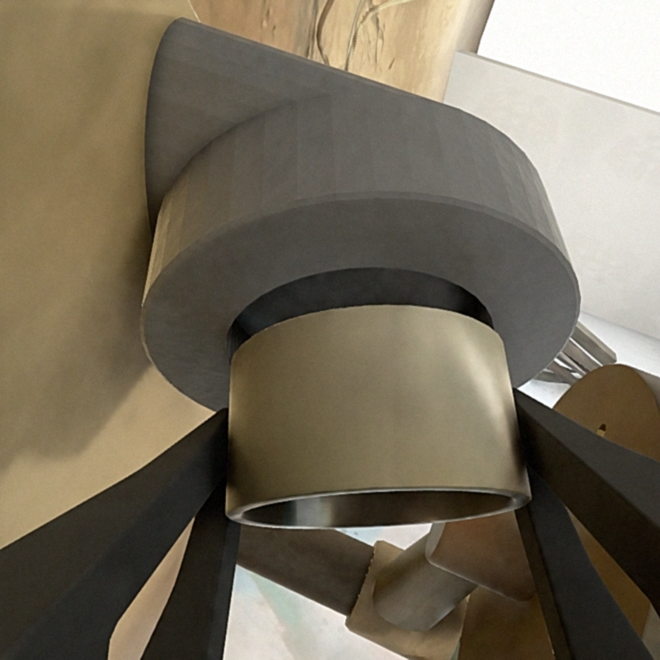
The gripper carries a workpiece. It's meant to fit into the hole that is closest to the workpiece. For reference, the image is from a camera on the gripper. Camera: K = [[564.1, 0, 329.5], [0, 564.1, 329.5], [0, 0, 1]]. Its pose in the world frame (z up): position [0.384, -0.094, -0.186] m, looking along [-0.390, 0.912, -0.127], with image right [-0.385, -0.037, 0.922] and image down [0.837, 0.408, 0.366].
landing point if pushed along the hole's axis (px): [364, 343]
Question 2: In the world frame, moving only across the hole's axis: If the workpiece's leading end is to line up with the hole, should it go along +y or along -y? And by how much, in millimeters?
+y, 3.7 mm
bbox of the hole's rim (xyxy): [225, 268, 492, 409]
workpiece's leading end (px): [366, 365]
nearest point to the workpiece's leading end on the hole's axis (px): [360, 374]
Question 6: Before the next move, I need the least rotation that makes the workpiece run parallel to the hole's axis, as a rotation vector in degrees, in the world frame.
[4, 0, -8]
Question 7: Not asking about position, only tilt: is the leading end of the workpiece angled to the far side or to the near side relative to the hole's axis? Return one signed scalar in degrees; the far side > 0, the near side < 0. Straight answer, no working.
-8.7
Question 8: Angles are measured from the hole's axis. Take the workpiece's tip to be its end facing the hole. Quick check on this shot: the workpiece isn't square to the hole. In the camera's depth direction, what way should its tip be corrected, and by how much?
Away from the camera, 8.7°
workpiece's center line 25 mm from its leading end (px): [374, 488]
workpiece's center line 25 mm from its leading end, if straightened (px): [376, 483]
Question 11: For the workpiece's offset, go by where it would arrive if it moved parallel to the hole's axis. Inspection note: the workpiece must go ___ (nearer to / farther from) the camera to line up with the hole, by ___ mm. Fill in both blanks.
Farther from, 3.6 mm
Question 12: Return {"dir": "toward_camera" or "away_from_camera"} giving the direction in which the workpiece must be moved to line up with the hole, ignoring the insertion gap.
{"dir": "away_from_camera"}
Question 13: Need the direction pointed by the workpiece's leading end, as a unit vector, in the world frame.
[-0.91, 0.01, -0.42]
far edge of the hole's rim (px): [364, 409]
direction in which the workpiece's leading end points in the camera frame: [-0.04, -0.91, 0.42]
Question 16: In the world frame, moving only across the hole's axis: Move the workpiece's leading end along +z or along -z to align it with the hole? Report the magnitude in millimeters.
-z, 0.5 mm
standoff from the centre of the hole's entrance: 5.4 mm
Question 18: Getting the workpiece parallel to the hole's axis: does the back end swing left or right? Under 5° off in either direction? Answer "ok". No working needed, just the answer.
ok
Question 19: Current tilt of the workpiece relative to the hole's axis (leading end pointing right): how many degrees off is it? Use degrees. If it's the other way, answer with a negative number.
0.6
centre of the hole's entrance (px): [359, 352]
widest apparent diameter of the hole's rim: 268 px
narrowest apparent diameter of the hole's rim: 141 px
